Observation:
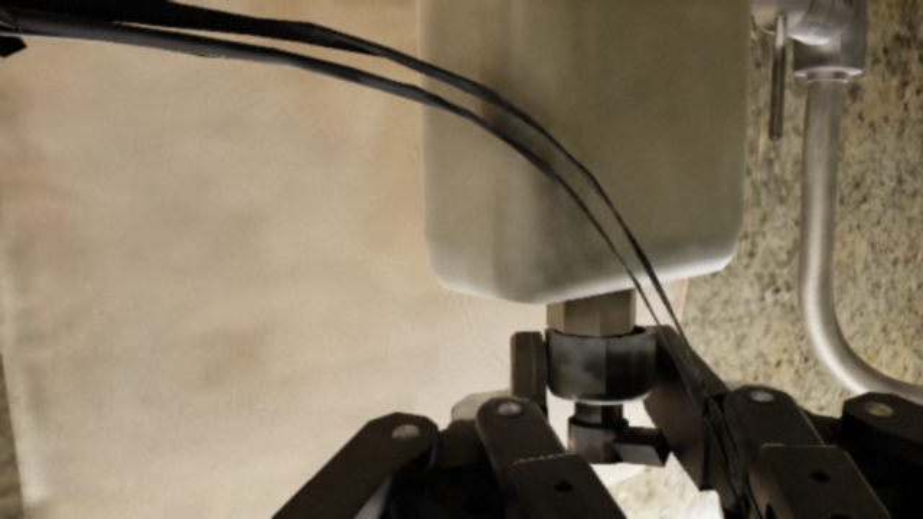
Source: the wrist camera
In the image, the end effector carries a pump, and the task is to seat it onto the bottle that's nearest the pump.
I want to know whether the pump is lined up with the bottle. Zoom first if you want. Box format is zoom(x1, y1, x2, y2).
zoom(470, 240, 740, 510)
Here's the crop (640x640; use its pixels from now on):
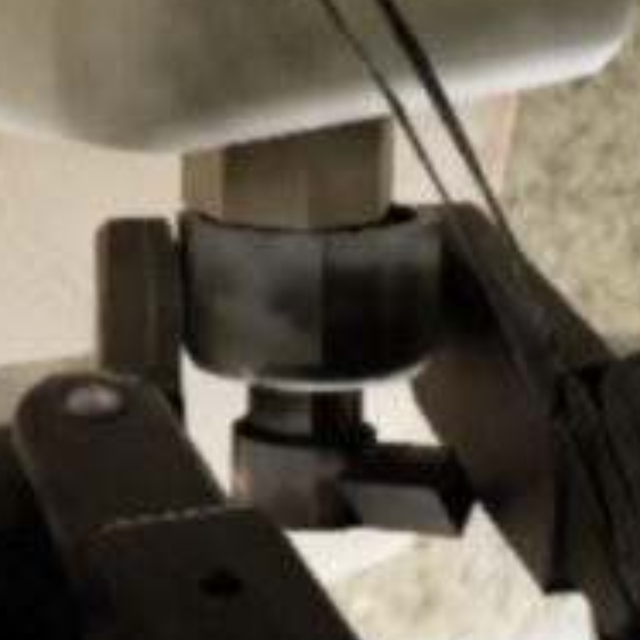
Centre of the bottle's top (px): (286, 201)
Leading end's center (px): (306, 208)
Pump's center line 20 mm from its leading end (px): (303, 407)
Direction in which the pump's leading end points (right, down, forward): [0.00, -1.00, -0.08]
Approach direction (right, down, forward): [-0.01, -0.99, -0.16]
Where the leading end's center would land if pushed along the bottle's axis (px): (306, 188)

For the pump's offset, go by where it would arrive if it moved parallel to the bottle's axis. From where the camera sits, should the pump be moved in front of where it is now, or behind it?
in front

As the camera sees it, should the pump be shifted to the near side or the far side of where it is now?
the near side

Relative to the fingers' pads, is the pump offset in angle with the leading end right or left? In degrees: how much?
3 degrees right

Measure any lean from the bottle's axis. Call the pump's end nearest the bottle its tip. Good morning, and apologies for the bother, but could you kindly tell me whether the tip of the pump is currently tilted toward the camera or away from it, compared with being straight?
Away

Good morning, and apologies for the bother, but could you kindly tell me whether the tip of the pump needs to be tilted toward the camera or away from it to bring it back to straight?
Toward

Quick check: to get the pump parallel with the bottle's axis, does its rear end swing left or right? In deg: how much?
0 degrees
